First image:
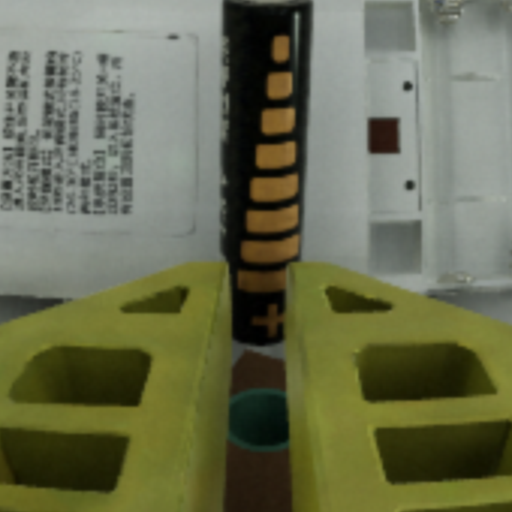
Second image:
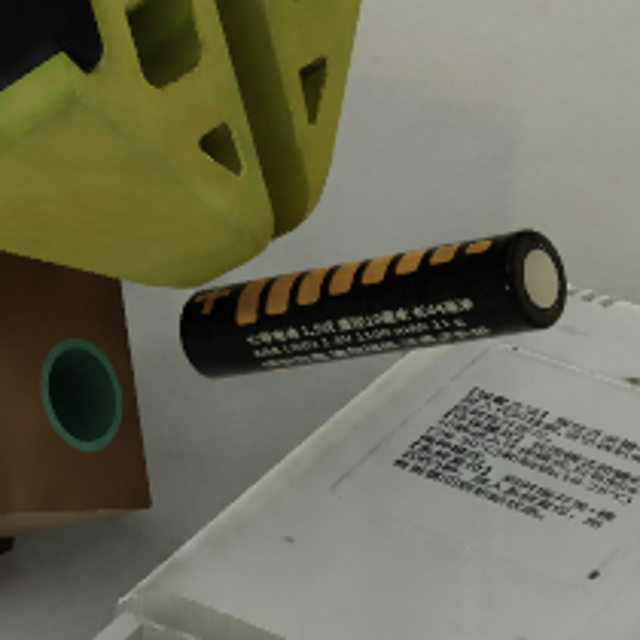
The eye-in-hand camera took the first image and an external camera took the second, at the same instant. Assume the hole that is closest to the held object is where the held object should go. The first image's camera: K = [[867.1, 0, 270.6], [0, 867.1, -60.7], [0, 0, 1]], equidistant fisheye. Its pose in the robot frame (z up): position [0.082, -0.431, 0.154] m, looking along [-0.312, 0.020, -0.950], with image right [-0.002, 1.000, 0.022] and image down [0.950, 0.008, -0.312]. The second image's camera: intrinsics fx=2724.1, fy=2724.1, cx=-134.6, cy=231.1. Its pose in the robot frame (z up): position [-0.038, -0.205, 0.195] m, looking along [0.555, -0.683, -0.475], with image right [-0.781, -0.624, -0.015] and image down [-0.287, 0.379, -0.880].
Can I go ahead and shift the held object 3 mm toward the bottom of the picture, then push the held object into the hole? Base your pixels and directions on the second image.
No. Swing the held object's rear end 4° toward the top of the picture, pivoting on its leading end. Then make that move, and push it straight in.
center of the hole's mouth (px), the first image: (264, 418)
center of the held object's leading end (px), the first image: (258, 332)
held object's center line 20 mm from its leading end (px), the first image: (262, 196)
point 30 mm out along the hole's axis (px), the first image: (266, 252)
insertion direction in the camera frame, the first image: [-0.01, 0.97, 0.24]
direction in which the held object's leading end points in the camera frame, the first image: [-0.03, 0.98, 0.17]
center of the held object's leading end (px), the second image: (199, 336)
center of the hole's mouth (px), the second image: (82, 394)
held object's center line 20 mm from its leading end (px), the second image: (343, 312)
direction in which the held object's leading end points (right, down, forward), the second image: [-0.67, 0.16, 0.72]
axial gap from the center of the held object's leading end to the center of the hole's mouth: 19 mm
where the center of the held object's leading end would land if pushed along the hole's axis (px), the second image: (76, 369)
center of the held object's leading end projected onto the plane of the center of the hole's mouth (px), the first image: (258, 432)
